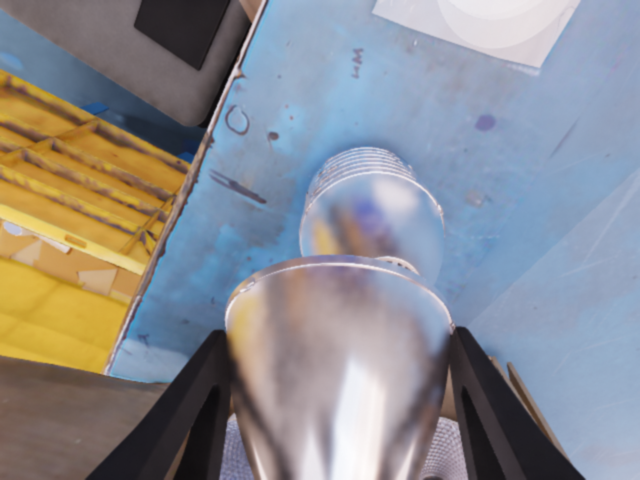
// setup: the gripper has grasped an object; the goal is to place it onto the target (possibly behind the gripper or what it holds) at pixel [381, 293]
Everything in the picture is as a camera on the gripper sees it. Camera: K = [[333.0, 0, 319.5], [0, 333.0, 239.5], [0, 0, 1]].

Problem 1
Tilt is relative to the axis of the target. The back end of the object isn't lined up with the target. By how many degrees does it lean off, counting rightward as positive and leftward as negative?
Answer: -3°
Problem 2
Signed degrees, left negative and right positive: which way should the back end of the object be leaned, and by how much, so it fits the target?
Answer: +3°
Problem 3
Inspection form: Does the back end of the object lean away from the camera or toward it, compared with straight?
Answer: The back end leans 16° away from the camera.
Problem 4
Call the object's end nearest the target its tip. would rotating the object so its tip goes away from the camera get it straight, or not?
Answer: yes
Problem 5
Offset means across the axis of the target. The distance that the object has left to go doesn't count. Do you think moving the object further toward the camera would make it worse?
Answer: Yes
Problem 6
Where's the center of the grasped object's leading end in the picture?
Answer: (336, 330)
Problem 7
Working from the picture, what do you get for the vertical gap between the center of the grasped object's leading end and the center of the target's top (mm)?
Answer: 21 mm
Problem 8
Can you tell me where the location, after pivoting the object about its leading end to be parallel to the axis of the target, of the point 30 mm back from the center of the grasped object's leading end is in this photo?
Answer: (336, 416)
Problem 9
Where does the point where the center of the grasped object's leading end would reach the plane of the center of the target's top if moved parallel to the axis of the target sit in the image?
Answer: (336, 292)
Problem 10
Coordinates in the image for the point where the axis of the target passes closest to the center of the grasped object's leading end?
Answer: (390, 332)
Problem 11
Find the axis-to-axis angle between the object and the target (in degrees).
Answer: 16°
